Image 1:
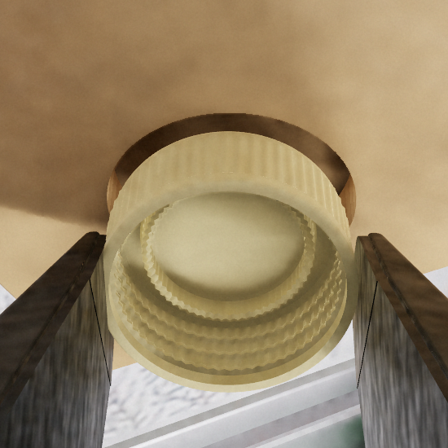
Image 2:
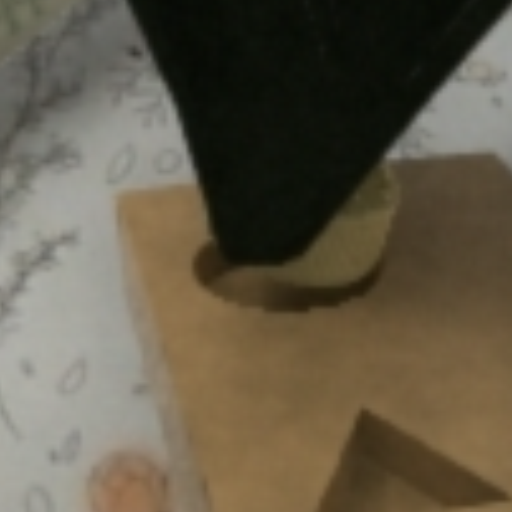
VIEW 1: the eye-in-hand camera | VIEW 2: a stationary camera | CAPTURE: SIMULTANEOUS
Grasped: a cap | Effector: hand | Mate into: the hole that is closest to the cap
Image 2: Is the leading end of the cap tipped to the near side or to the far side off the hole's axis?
far side

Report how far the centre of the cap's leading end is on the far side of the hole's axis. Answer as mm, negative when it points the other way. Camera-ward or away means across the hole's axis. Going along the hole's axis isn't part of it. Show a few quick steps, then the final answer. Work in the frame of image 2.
Image 2: leading end at (289, 237), hole at (288, 262)
Image 1: leading end at (228, 230), hole at (231, 205)
Let g be the gap along the axis, d the offset away from image 2's camera, and s the offset to the right in image 2
s ≈ 0.3 mm
In image 2 it looks 4.1 mm out along the axis: 0.88 g + 0.47 d = 4.1
In image 1 it looks -0.3 mm across the axis (right is positive): -0.96 d - 0.27 s = -0.3
Solving: g = 4.5 mm, d = 0.2 mm
Final answer: 0.2

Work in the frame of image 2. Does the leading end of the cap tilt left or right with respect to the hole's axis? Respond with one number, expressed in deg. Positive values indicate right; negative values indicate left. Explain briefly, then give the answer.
Leading end at (289, 237)
10 mm back along its center line: (303, 185)
If it were straight, that would be at (287, 181)
The difference has a component of 15.6 px right
At about 6.23 px/mm, that's 15.6 / 6.23 = 2.5 mm
Its tail end leans asin(2.5 / 10) = 14° that way, so its leading end points left
Final answer: -14

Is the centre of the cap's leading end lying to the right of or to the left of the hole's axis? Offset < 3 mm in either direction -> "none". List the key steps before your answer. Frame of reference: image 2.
Leading end at (289, 237), hole at (288, 262)
Gap along the axis ≈ 4.5 mm
Pushed straight in, it lands at (289, 261)
Its miss has a component of 1.8 px right
Scale that way ≈ 6.0 px/mm
Offset = 1.8 / 6.0 = 0.3 mm
Final answer: none
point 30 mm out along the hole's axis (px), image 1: (227, 402)
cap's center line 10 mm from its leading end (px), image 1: (228, 276)
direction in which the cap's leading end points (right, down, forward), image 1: [0.00, -0.53, 0.85]
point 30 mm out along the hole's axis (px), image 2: (281, 91)
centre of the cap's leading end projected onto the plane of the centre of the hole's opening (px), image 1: (229, 203)

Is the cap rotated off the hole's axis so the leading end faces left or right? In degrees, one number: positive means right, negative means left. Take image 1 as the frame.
-1
